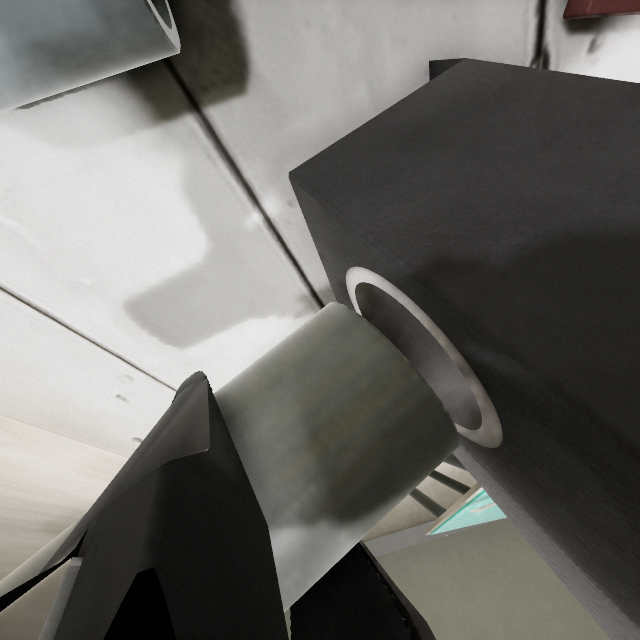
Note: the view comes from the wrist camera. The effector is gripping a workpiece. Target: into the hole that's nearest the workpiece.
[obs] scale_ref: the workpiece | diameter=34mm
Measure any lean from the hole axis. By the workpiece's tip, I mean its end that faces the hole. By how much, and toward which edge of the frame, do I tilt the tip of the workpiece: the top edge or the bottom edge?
4° toward the bottom edge
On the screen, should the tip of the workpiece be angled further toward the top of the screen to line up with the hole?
No
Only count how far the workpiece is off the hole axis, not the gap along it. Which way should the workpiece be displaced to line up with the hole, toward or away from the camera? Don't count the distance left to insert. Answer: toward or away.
away
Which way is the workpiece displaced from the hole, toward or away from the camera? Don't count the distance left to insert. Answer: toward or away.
toward
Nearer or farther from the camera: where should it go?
farther
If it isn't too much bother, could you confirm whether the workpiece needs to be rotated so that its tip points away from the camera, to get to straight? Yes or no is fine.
No
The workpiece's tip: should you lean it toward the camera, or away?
toward
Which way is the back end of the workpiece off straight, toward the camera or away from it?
Toward the camera, by 2°.
